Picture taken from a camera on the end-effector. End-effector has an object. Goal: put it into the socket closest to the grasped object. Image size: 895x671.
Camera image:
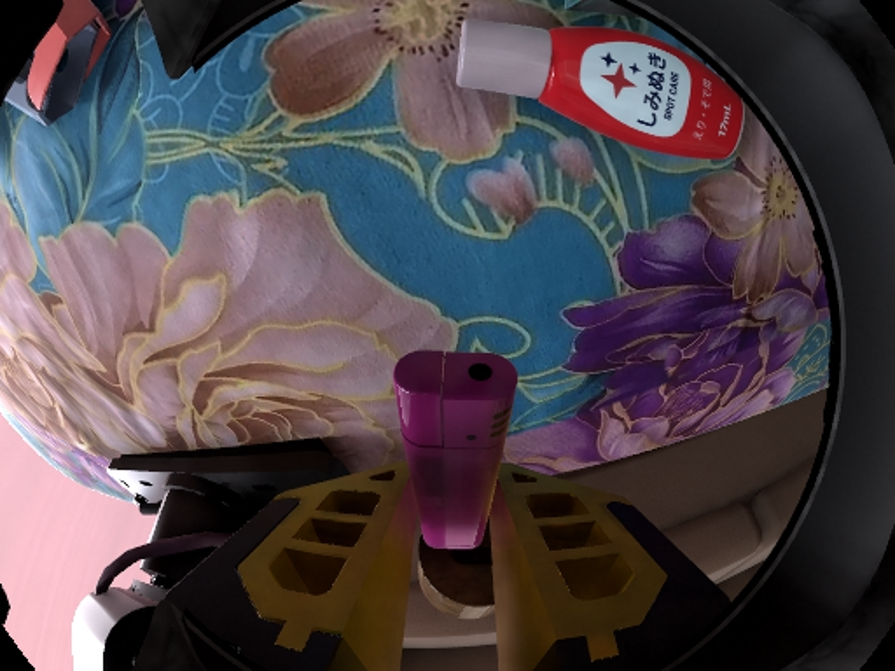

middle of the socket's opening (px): (478, 550)
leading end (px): (453, 535)
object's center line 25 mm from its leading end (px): (453, 508)
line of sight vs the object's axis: 18 degrees
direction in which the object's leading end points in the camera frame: [0.01, 0.76, 0.65]
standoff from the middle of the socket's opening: 9.9 mm
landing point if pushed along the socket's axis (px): (451, 544)
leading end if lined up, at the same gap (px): (482, 541)

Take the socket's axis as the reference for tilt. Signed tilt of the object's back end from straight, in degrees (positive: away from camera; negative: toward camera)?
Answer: -3°

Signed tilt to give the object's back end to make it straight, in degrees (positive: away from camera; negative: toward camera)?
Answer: +3°

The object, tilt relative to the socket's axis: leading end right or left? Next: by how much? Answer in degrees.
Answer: 3 degrees right
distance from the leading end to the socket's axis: 10.0 mm
